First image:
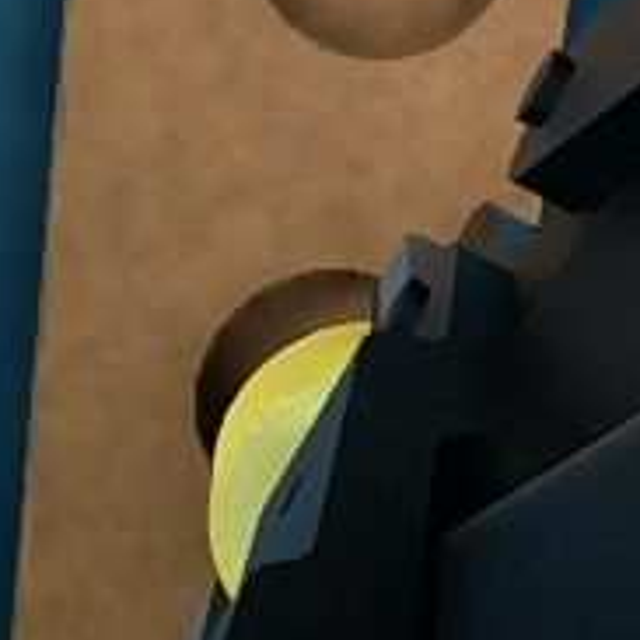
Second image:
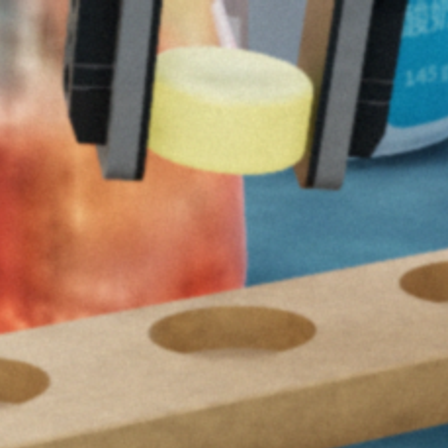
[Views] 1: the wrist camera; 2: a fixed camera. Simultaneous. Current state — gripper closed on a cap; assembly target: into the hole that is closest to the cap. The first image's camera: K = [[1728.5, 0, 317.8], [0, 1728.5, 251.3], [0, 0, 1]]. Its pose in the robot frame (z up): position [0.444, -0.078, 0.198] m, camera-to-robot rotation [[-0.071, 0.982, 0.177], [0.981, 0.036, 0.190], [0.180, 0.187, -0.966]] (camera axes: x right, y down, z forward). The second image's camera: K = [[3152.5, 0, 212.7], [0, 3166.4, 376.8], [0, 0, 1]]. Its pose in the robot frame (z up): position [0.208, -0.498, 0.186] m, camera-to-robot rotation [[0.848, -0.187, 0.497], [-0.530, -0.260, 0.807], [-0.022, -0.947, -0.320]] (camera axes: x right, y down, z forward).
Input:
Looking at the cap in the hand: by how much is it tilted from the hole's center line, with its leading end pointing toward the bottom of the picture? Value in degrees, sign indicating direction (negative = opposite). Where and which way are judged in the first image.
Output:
-4

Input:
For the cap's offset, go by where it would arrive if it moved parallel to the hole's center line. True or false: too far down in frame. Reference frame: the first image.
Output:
False

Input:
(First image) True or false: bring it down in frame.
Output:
True

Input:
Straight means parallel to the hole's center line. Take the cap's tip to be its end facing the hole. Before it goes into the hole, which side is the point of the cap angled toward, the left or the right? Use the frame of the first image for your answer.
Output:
It's angled toward the right.

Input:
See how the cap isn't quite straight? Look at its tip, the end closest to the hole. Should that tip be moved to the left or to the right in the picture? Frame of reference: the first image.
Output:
Left

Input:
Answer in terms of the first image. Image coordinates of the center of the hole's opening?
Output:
(328, 401)

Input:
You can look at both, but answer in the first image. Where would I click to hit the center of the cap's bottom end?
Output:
(373, 469)

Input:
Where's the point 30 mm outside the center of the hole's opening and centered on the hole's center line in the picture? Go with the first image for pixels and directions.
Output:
(387, 485)

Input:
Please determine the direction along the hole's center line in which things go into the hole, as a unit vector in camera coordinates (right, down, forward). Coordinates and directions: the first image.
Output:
[-0.18, -0.19, 0.97]

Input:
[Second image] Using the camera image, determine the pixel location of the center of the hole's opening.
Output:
(232, 331)

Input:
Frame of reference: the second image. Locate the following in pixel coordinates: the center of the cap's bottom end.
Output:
(220, 146)

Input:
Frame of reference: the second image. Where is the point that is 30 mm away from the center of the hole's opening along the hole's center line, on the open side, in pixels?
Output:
(228, 169)

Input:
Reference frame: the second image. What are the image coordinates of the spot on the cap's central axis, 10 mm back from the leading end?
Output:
(227, 92)

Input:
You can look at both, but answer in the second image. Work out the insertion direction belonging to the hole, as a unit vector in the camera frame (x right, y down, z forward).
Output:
[0.02, 0.95, 0.32]

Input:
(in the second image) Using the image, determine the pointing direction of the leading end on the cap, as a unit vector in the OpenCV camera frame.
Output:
[-0.13, 0.91, 0.40]

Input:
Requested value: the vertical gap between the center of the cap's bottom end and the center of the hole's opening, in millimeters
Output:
35.2

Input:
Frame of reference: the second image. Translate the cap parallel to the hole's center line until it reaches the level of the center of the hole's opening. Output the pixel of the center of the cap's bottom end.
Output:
(224, 338)

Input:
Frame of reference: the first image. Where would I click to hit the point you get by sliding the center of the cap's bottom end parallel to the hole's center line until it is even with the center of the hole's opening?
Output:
(306, 372)

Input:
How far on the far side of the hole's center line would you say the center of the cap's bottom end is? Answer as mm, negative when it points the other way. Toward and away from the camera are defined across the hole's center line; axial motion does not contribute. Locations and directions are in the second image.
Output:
-4.1

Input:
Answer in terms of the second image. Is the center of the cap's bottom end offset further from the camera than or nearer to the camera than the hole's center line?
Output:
nearer
